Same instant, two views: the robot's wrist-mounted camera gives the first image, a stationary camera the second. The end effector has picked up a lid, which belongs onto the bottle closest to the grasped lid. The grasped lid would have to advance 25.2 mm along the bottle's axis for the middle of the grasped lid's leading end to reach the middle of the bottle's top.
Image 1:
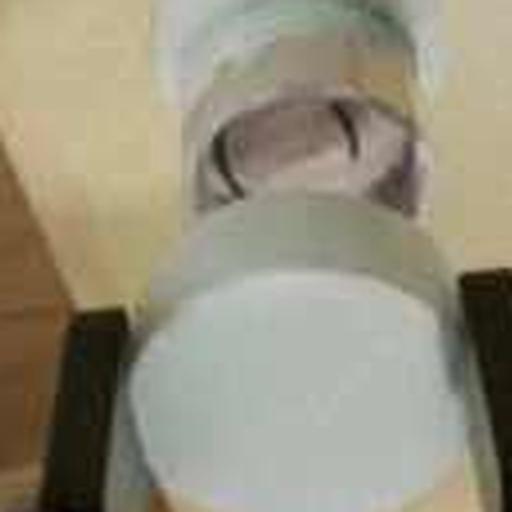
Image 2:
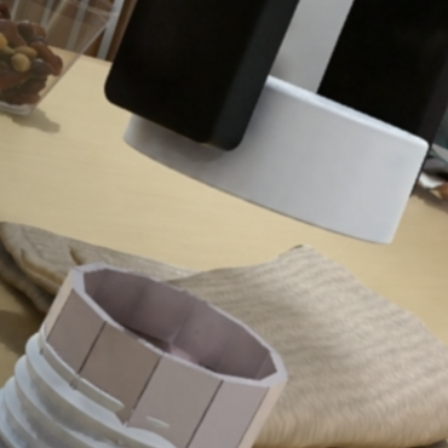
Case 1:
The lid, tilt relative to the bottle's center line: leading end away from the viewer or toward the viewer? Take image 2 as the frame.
Toward
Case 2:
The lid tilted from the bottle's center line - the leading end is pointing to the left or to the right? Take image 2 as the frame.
Right
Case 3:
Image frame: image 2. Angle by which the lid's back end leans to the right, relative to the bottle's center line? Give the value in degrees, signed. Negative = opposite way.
-6
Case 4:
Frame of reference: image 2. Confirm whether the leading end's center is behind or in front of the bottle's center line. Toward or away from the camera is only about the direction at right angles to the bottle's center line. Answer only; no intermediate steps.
In front
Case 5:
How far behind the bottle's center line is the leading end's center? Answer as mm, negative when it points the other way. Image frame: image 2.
-4
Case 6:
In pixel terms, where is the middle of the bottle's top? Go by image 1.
(309, 188)
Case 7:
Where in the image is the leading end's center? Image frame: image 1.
(300, 328)
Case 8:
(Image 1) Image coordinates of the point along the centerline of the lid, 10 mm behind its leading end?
(302, 377)
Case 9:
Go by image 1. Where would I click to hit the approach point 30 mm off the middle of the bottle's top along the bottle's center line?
(316, 338)
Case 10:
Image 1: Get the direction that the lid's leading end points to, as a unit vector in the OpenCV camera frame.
[0.03, -0.48, 0.88]
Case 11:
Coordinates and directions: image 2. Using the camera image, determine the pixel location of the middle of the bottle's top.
(180, 321)
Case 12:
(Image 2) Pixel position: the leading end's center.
(258, 190)
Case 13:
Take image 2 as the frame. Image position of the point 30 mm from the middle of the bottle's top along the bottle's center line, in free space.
(267, 156)
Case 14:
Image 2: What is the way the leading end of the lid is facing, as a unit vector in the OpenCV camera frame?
[-0.37, 0.93, 0.03]
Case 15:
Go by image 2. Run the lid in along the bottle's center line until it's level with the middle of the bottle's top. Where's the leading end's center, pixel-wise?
(184, 330)
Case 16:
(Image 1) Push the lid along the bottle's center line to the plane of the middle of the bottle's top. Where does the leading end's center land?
(296, 204)
